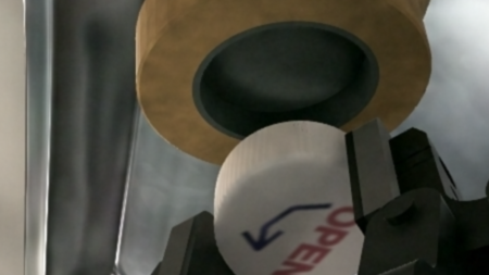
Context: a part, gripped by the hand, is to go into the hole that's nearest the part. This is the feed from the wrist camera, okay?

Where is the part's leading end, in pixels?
(297, 194)
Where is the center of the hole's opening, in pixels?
(286, 87)
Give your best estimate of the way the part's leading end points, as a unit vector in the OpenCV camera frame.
[-0.09, -0.45, 0.89]
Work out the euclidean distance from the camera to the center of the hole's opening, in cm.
18.8 cm
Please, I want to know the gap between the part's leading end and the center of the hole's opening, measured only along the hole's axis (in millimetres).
16.4
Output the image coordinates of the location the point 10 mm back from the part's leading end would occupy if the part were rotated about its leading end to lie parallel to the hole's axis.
(303, 238)
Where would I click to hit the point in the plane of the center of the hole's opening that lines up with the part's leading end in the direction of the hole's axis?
(288, 127)
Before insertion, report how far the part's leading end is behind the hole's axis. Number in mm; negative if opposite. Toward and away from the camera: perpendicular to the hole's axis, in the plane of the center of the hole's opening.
12.7
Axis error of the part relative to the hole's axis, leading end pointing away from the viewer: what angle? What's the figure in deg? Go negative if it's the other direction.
25
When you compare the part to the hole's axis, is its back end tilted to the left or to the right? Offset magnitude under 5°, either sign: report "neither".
neither
